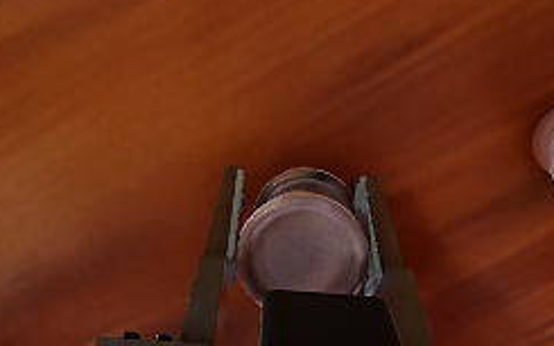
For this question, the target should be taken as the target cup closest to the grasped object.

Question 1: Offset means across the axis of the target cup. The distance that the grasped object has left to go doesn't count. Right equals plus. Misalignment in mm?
-3 mm
